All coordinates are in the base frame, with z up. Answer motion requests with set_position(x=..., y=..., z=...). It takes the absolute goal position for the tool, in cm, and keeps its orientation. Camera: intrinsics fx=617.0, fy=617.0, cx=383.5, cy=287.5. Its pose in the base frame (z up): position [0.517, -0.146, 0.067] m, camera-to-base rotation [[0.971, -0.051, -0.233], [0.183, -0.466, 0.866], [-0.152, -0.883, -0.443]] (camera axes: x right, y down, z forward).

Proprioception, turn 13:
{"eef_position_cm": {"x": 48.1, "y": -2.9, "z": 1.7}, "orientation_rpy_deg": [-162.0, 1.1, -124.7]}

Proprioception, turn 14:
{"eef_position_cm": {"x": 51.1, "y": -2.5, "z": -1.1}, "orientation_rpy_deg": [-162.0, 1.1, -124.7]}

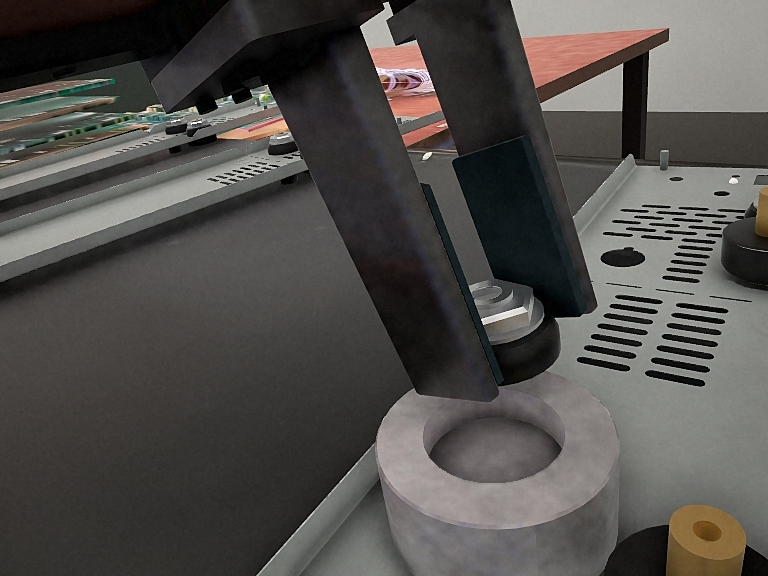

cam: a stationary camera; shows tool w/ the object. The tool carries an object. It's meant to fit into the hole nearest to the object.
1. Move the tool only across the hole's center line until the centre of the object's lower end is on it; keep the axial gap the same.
set_position(x=51.0, y=-3.7, z=-1.1)

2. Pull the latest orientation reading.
[-162.0, 1.1, -124.7]
